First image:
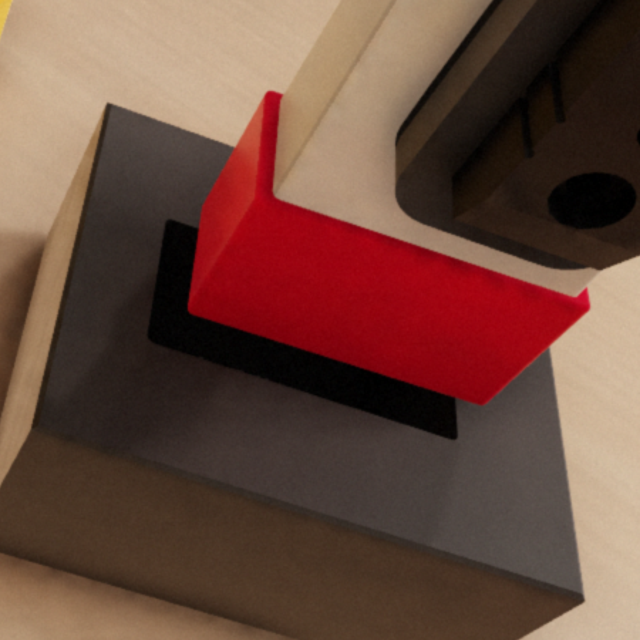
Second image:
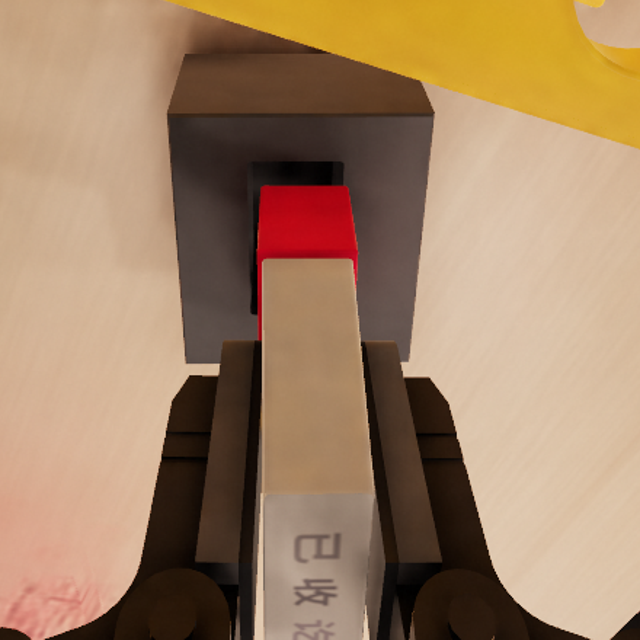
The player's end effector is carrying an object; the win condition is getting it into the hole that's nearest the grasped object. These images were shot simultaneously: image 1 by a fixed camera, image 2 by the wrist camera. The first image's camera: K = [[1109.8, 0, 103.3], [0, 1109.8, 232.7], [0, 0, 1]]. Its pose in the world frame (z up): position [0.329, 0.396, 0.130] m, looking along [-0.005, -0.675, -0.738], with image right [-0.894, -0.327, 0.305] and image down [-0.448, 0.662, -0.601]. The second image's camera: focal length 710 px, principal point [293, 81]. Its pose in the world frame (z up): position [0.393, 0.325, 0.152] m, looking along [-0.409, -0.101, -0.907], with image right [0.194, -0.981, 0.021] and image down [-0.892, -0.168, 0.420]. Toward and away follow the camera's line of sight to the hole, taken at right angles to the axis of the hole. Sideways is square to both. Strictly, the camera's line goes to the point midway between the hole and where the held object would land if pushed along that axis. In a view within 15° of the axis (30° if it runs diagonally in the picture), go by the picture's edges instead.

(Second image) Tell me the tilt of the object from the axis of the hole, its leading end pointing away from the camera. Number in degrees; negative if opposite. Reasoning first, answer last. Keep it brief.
If it were straight, the object would be seen about 39° from end-on
It's seen about 38° from end-on
Its back end leans 39 - 38 = 1° closer to the camera, so its leading end points farther from the camera
Answer: 1

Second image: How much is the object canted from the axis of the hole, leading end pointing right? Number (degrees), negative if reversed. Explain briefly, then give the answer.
Leading end at [303, 262]
50 mm back along its center line: [311, 482]
If it were straight, that would be at [314, 488]
The difference has a component of 2.6 px left
At about 6.96 px/mm, that's 2.6 / 6.96 = 0.4 mm
Its back end leans asin(0.4 / 50) = 0° that way
Answer: 0

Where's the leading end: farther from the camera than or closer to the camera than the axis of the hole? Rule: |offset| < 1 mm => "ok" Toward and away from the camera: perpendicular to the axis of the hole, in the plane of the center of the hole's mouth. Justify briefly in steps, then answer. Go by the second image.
The second image: leading end at [303, 262], hole at [294, 242]
The first image: leading end at [338, 304], hole at [308, 326]
Let g be the gap along the axis, d the offset away from the second image's camera, and s the offset to the right in the second image
s ≈ 1.5 mm
In the second image it looks 4.1 mm out along the axis: 0.61 g + 0.79 d - 0.01 s = 4.1
In the first image it looks 1.2 mm across the axis (right is positive): 0.86 d - 0.51 s = 1.2
Solving: g = 3.8 mm, d = 2.3 mm
Answer: Farther

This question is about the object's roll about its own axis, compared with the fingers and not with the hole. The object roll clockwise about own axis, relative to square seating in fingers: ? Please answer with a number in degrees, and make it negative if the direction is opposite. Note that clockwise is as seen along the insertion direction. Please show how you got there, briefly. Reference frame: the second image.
Across its leading end, its midline runs from [261, 262] to [344, 262]
Square in the fingers, that would run from [261, 261] to [344, 262]
So it's rolled about 1° counterclockwise
Answer: -1
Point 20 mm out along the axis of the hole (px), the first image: [389, 227]
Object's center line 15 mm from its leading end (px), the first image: [398, 229]
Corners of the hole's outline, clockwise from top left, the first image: [166, 217], [449, 314], [458, 441], [146, 340]
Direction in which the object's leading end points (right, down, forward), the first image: [-0.28, 0.60, 0.75]
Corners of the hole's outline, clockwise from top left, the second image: [247, 161], [344, 161], [337, 314], [250, 315]
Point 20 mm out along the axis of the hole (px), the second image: [297, 309]
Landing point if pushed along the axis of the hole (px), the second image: [302, 250]
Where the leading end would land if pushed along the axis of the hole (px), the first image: [324, 321]

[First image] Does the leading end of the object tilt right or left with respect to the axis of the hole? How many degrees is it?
Right, 1°
